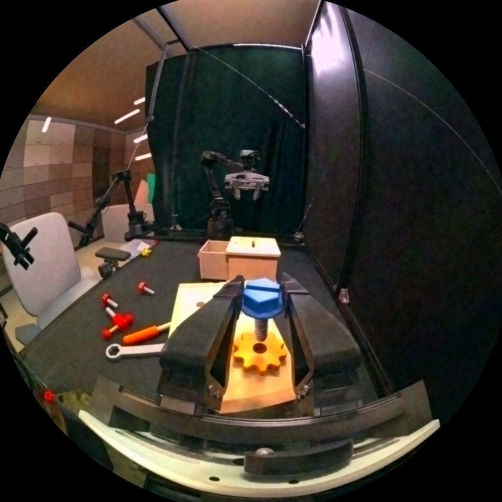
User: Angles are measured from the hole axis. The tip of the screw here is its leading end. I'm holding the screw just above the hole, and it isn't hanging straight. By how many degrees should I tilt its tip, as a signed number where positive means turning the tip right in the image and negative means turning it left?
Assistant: -3°
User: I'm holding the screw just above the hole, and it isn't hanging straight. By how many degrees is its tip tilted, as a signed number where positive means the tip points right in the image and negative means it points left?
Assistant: 3°
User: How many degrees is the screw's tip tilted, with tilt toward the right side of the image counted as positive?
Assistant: 3°
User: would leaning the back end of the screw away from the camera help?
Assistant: yes
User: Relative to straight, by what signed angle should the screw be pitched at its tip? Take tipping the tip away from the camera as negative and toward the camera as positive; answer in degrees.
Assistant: +8°
